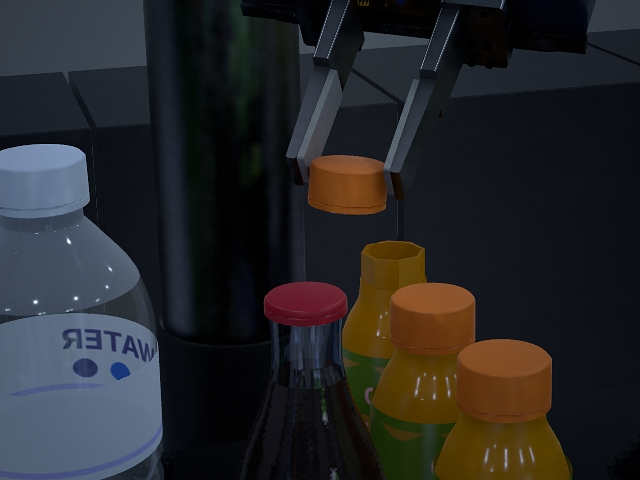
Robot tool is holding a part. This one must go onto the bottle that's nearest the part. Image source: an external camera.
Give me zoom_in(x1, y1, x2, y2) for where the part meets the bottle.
zoom_in(210, 50, 490, 330)
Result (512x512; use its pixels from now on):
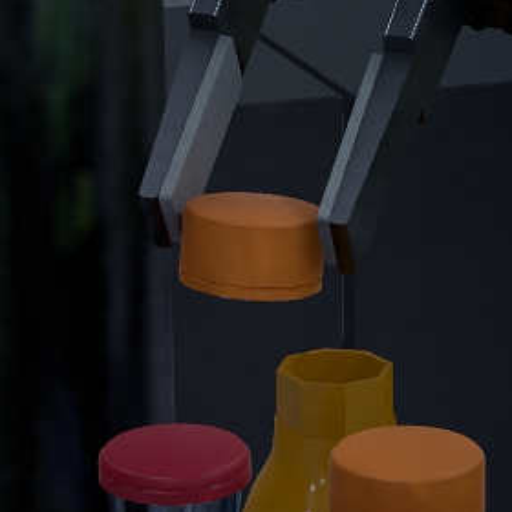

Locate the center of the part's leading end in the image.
(250, 283)

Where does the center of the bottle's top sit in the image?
(334, 366)

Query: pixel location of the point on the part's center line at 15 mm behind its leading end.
(254, 219)

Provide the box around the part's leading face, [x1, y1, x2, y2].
[178, 266, 321, 302]

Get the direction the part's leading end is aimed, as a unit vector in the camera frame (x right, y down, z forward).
[-0.06, 0.96, 0.27]

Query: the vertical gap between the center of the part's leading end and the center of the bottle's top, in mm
21.9 mm

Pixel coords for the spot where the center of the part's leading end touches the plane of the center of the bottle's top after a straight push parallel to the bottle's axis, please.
(251, 375)

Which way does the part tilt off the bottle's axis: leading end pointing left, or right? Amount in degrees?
left, 5°

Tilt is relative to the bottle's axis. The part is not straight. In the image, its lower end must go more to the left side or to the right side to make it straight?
right

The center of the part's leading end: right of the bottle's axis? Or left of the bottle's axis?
left

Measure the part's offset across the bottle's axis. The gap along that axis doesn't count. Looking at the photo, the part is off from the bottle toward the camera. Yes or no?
Yes

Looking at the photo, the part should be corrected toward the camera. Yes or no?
No

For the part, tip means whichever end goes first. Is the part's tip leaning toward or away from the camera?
It's leaning toward the camera.

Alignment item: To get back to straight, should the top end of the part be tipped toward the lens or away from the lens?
The top end should be tipped 3° toward the lens.
